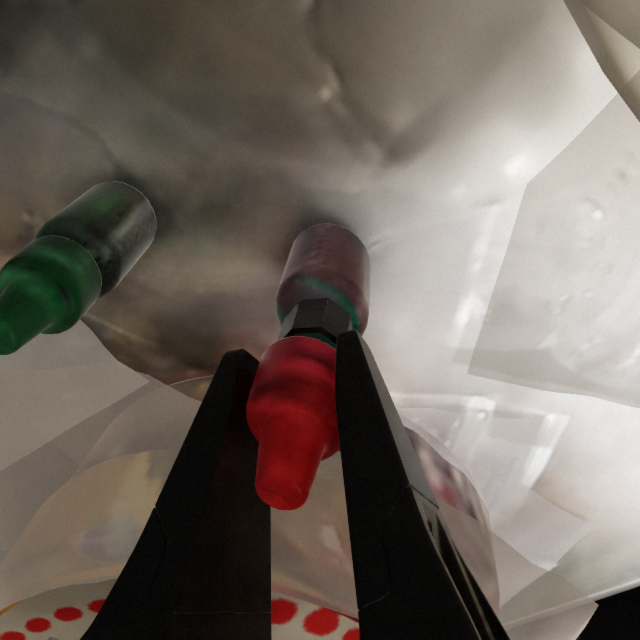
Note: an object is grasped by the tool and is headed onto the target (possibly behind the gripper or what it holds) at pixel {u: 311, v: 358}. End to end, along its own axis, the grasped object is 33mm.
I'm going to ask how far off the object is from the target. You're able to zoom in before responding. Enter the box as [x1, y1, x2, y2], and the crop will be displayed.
[200, 260, 470, 530]
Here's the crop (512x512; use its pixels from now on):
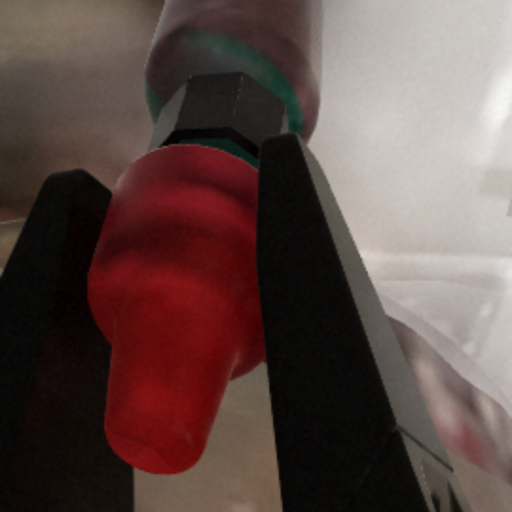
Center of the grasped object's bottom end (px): (203, 217)
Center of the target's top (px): (211, 186)
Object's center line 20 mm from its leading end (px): (168, 341)
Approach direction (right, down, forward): [0.12, -0.50, 0.85]
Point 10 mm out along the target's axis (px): (199, 237)
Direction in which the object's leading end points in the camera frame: [0.16, -0.54, 0.82]
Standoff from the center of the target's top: 4.0 mm
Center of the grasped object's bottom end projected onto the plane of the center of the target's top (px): (208, 197)
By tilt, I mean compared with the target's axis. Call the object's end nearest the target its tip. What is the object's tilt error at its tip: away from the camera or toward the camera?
The tip is off by 3° toward the camera.
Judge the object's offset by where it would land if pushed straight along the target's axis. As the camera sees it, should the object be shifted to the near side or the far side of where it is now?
the near side
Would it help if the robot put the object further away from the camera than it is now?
No
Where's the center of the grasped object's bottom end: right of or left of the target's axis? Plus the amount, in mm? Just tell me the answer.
0.1 mm left
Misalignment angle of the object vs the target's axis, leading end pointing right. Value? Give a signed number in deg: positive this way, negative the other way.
1
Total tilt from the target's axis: 3 deg
